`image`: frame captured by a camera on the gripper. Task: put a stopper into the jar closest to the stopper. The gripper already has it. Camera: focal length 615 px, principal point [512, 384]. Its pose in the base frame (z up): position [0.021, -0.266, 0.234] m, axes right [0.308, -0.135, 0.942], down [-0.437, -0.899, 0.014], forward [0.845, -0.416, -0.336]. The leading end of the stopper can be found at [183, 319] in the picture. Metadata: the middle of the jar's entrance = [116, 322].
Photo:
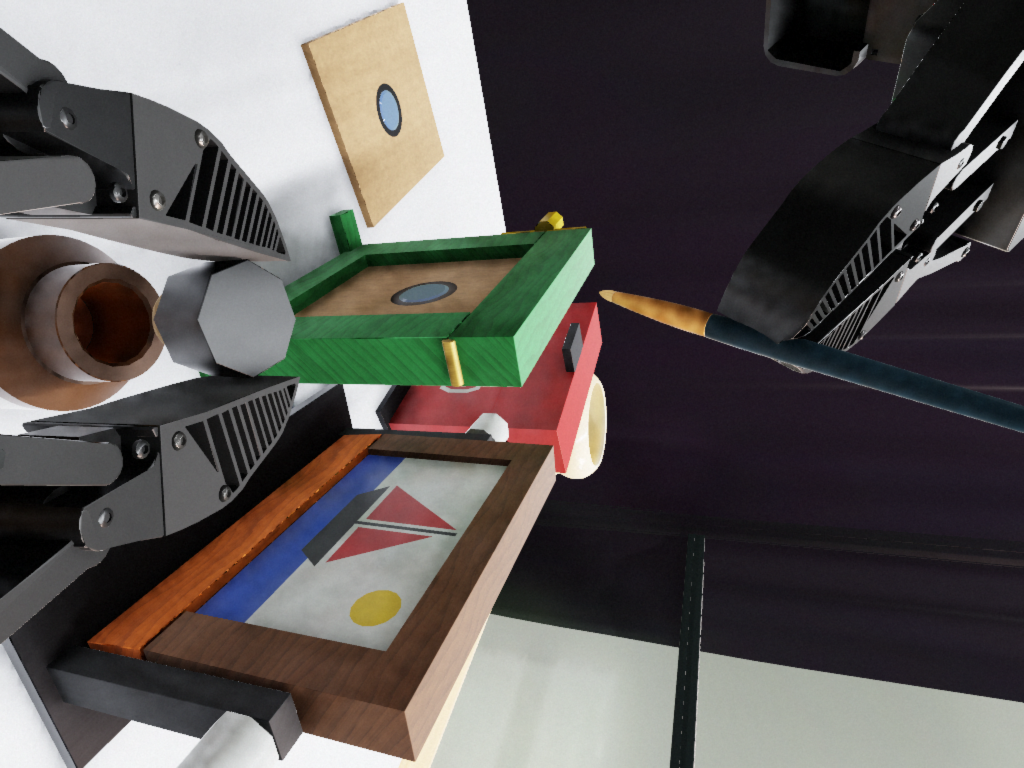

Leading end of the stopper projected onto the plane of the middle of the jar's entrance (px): [147, 320]

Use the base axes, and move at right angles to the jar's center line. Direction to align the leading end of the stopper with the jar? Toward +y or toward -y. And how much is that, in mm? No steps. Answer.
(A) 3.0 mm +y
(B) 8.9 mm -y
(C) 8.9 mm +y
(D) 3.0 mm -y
A

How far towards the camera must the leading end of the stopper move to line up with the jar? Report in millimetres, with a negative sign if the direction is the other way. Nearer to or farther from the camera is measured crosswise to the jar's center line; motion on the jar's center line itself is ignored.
10.1

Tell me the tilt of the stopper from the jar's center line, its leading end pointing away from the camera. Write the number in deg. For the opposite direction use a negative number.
8

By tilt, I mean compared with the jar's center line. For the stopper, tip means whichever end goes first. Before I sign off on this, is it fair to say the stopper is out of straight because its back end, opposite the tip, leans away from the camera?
No

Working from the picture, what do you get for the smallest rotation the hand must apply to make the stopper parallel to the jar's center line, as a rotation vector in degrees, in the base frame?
[2, 8, 0]
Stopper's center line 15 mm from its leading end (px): [217, 319]
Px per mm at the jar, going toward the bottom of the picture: 3.5

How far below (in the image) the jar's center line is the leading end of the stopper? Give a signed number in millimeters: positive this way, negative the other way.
-0.3

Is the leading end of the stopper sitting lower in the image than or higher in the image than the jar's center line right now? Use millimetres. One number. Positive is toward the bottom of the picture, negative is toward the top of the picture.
-0.3
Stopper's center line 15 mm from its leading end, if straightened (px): [222, 318]

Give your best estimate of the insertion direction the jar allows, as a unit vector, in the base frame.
[0.00, 0.00, -1.00]
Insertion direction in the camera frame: [-0.94, -0.01, 0.34]
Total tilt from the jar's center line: 8°
